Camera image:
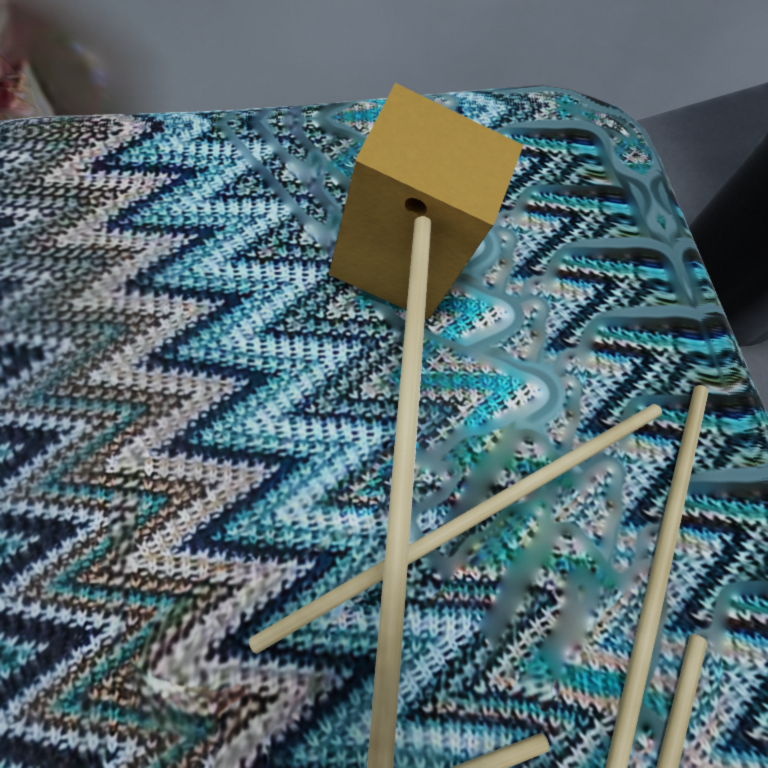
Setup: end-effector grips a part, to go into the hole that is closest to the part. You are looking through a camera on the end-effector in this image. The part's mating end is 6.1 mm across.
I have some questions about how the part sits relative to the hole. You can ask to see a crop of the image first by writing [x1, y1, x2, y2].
[360, 150, 490, 280]
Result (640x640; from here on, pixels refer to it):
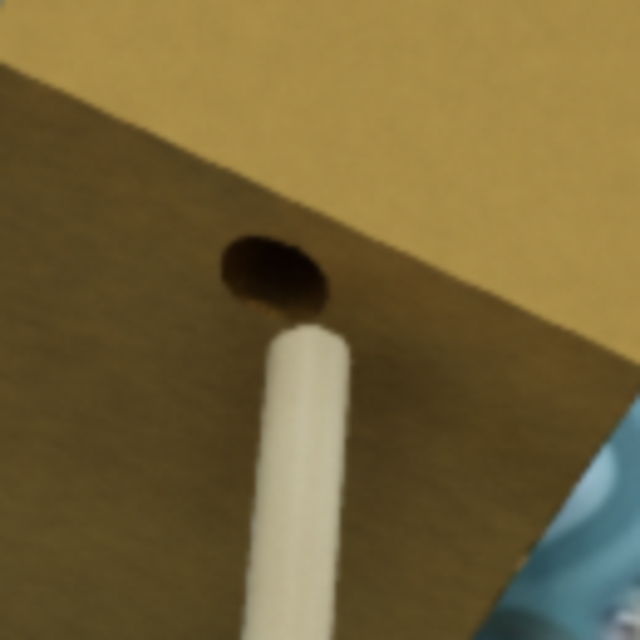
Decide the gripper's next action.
Tilt the part's back end 15° left and 4° farther from the camera, pivoting on its leading end. Shift the part 4.3 mm left and 1.2 mm closer to the camera. Then slide it straight in.
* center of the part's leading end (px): [310, 344]
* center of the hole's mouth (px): [274, 279]
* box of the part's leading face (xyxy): [269, 316, 351, 371]
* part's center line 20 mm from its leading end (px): [292, 571]
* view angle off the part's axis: 50°
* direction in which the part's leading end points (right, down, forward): [0.09, -0.91, 0.40]
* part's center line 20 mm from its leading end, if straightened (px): [217, 558]
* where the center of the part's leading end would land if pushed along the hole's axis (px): [323, 313]
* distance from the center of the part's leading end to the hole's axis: 4.4 mm
